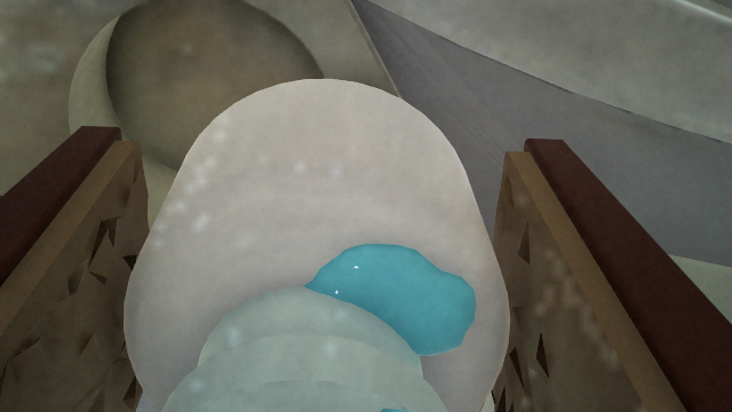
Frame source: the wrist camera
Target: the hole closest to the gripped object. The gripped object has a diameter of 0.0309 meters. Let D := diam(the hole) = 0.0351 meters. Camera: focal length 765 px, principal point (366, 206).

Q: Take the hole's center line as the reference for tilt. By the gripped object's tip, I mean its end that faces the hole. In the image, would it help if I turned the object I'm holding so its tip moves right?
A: No
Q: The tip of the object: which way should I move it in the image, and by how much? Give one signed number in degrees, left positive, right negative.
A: 4°
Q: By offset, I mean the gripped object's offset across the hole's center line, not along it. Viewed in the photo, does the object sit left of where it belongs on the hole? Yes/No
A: No
